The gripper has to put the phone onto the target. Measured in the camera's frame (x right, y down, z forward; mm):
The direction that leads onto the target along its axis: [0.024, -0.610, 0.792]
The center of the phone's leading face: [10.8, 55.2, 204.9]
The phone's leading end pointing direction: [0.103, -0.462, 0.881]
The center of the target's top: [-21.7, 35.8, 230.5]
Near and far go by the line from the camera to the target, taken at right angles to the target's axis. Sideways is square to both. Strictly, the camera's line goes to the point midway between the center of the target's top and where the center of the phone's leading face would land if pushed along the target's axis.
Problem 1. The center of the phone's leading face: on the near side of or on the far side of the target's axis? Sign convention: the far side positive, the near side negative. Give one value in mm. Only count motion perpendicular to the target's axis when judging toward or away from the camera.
-2
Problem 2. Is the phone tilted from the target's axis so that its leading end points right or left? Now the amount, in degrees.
right, 5.1°
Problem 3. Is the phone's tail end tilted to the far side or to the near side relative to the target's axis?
near side
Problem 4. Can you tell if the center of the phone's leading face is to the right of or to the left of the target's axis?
right
